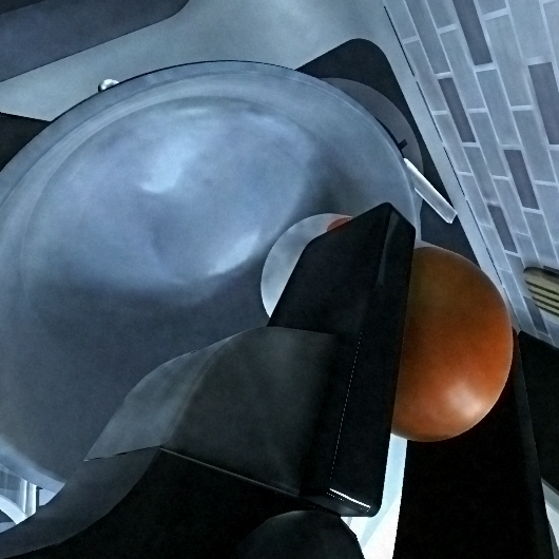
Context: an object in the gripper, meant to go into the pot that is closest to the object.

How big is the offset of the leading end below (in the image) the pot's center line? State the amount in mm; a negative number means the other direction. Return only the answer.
-4
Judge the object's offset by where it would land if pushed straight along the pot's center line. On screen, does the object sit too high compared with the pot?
Yes
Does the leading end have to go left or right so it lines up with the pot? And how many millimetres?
left, 9 mm
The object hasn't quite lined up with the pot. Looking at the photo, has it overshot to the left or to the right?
It has overshot to the right.
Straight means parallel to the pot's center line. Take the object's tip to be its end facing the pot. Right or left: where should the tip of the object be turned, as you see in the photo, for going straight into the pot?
left
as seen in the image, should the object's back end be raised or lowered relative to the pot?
it should be lowered.
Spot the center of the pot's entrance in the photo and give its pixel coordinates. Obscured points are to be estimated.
(268, 275)
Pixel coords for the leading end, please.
(324, 274)
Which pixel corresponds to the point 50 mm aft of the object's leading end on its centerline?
(438, 342)
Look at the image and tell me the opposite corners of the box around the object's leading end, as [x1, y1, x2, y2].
[259, 213, 377, 338]
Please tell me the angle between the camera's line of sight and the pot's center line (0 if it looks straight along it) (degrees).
27.5°
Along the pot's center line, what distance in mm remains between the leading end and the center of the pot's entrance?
18 mm
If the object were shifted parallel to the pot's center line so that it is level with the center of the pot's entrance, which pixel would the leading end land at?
(297, 257)
